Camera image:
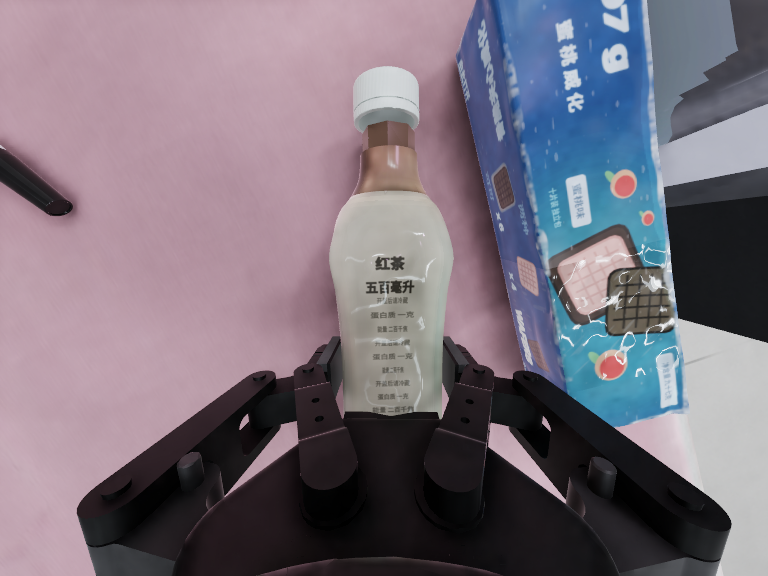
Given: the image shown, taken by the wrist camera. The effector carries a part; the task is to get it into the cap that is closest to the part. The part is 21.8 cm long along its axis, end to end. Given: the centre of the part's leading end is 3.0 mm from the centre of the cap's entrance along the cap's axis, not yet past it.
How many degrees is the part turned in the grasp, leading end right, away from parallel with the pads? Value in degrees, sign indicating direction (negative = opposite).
0
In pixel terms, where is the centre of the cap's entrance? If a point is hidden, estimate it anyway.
(386, 124)
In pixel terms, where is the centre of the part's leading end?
(388, 133)
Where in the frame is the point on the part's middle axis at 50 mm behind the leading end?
(389, 237)
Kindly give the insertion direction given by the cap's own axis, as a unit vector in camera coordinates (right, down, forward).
[-0.02, -0.98, -0.17]
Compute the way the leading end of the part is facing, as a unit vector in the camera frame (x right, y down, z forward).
[-0.01, -0.99, -0.16]
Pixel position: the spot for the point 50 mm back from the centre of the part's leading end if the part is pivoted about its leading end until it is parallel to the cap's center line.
(390, 237)
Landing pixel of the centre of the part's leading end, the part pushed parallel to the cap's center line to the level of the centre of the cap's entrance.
(388, 126)
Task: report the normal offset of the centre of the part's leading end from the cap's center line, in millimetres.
2.3 mm
